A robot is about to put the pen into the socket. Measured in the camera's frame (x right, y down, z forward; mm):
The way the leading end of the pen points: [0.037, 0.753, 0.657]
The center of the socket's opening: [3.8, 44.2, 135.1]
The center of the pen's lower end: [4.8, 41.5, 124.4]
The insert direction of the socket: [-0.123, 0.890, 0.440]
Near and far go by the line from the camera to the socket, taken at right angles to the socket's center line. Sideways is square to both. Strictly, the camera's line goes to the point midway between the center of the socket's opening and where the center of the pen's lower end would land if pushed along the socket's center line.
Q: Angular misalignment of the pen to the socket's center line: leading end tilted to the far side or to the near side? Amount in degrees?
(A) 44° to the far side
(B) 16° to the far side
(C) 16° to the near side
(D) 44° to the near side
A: B
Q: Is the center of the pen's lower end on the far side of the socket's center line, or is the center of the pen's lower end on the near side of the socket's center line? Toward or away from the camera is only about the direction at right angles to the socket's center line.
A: Near side
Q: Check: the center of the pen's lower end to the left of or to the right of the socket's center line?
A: Right
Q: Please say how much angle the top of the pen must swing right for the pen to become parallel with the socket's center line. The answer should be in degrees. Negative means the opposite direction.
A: 6
